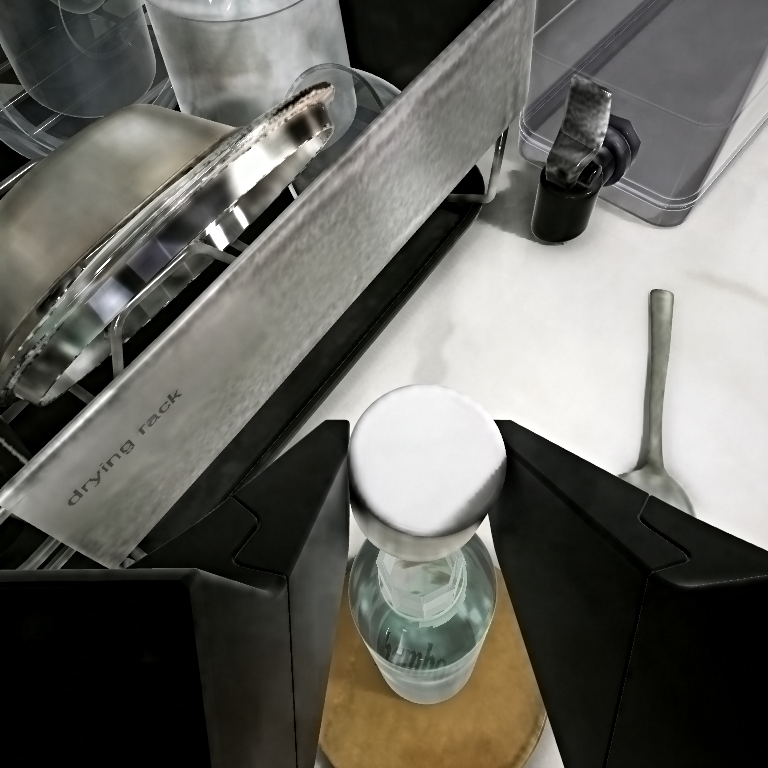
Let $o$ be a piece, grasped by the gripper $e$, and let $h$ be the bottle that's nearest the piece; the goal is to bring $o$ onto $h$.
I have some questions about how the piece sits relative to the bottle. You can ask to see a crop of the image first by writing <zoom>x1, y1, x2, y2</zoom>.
<zoom>210, 350, 530, 670</zoom>
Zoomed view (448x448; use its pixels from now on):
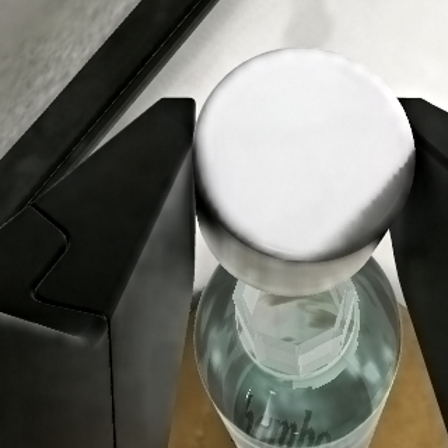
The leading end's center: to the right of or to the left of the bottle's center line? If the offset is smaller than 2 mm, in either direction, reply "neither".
neither
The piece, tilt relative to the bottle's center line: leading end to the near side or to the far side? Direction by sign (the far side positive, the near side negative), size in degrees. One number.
+5.9
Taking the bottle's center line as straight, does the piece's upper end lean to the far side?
no
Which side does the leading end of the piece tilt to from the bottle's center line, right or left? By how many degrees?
left, 4.5 degrees
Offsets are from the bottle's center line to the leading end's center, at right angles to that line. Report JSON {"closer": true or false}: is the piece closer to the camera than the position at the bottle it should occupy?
{"closer": false}
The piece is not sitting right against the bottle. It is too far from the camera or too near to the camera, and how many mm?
Too far from the camera, by 3.7 mm.
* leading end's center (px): (290, 199)
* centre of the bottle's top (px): (294, 292)
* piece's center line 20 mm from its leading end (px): (303, 149)
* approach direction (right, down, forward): [0.07, 0.49, 0.87]
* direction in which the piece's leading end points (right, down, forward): [-0.02, 0.40, 0.92]
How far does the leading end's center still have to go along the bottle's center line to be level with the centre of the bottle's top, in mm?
Can't tell exactly from nearly end-on: roughly 26 to 41 mm. A look from the side would settle it.
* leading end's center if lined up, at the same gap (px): (289, 228)
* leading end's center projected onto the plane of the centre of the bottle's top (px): (294, 267)
